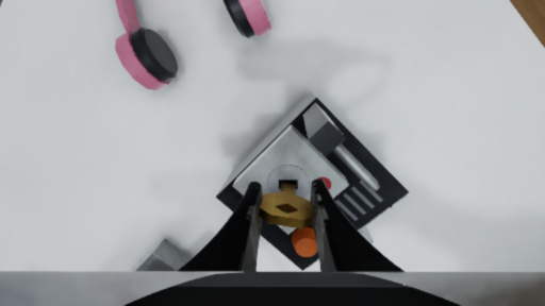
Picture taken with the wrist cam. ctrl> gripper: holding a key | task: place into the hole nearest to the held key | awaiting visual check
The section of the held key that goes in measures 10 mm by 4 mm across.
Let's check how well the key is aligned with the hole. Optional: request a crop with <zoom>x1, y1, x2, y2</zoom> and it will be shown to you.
<zoom>240, 140, 350, 250</zoom>
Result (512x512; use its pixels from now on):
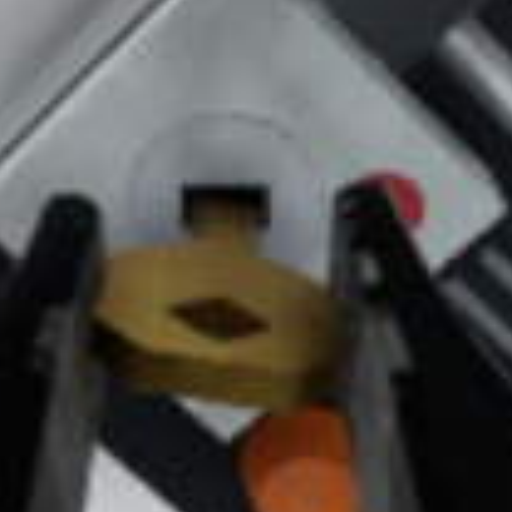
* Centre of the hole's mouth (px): [224, 207]
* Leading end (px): [225, 208]
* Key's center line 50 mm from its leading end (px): [213, 363]
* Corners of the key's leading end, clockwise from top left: [197, 194], [256, 203], [253, 222], [194, 213]
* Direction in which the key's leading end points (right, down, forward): [0.09, -0.21, 0.97]
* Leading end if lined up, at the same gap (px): [224, 208]
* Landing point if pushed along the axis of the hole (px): [225, 207]
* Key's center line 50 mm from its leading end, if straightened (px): [216, 409]
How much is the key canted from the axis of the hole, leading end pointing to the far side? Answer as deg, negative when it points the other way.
6.3
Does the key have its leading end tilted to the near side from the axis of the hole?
No
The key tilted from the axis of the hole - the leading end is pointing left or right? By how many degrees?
Right, 0.5°
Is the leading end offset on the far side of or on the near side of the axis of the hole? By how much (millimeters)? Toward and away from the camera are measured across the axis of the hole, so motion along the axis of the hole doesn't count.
0 mm
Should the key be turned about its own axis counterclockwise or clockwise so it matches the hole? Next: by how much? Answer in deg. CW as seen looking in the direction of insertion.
Counterclockwise, 9.6°
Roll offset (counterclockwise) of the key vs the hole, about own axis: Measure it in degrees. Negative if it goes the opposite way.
-9.6
